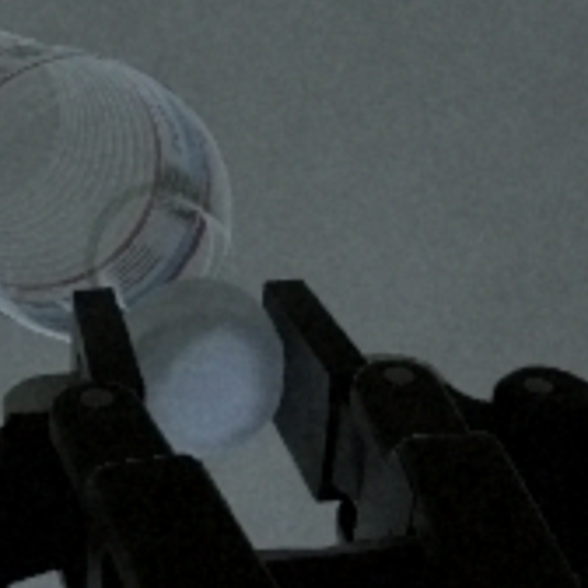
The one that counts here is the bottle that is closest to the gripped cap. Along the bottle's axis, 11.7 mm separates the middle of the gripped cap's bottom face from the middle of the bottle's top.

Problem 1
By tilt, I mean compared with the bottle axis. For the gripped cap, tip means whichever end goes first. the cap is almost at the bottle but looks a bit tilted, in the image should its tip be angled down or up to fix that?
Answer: its tip should be angled down.
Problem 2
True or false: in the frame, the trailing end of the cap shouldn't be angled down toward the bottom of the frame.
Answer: True
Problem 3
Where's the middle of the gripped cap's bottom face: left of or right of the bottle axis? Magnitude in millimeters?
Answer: 1.9 mm left
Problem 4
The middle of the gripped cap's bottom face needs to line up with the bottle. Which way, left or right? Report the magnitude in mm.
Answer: 1.9 mm right
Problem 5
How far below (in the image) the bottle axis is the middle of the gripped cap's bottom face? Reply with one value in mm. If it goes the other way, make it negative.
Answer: 10.8
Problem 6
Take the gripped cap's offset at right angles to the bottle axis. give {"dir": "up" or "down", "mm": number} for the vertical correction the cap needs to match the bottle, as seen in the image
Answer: {"dir": "up", "mm": 10.8}
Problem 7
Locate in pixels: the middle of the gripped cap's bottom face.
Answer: [192, 354]
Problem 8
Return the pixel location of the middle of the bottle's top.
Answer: [178, 271]
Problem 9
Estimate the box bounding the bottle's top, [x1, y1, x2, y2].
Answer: [119, 209, 236, 331]
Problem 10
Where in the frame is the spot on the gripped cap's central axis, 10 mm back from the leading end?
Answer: [203, 382]
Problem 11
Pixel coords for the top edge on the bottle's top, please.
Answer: [181, 208]
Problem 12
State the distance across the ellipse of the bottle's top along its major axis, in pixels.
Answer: 129
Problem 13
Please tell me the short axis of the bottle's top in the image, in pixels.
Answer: 111
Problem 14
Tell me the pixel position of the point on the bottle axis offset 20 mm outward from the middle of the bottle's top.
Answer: [228, 308]
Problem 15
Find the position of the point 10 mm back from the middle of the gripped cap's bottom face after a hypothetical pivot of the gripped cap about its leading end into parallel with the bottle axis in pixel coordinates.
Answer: [217, 377]
